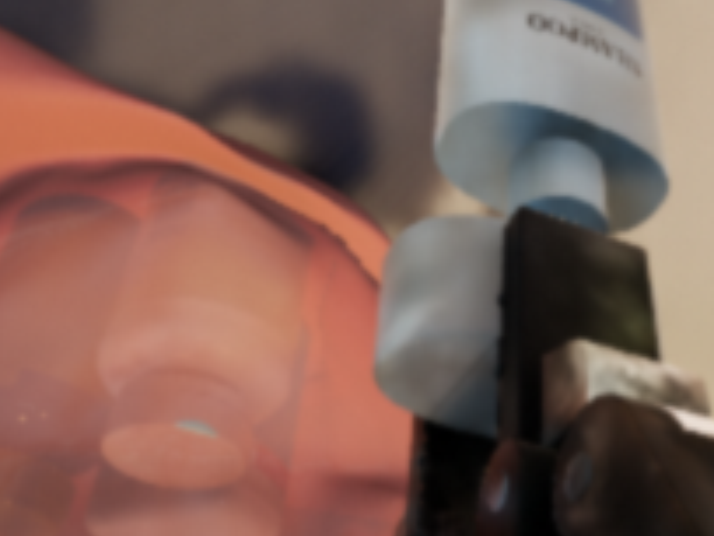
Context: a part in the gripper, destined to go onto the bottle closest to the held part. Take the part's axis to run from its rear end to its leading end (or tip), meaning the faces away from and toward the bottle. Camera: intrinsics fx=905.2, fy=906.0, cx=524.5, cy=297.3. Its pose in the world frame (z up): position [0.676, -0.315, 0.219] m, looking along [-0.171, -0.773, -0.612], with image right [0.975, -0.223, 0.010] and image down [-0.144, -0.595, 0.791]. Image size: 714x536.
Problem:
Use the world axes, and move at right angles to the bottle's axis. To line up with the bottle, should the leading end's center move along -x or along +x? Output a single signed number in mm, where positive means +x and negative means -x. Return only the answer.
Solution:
4.5

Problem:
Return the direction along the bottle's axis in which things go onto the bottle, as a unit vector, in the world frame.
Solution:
[0.00, 0.00, -1.00]

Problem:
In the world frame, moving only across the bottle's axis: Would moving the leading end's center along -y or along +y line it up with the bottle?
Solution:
-y

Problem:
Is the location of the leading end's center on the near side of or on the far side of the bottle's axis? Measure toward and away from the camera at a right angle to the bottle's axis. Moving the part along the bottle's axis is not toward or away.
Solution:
near side

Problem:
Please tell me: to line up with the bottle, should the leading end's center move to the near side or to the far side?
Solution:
far side

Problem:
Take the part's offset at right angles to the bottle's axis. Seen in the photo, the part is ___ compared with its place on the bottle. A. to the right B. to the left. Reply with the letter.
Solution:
B

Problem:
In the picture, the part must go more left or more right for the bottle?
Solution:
More right

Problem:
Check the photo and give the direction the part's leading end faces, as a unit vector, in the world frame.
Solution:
[-0.01, 0.01, -1.00]

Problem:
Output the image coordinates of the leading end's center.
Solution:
(523, 287)

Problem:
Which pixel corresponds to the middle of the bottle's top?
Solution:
(556, 231)

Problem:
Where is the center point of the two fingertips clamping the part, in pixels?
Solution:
(527, 299)

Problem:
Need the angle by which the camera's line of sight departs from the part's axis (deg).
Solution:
52

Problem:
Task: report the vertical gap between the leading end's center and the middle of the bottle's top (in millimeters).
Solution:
17.1

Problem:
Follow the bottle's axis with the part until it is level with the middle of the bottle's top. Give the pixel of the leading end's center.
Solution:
(522, 209)
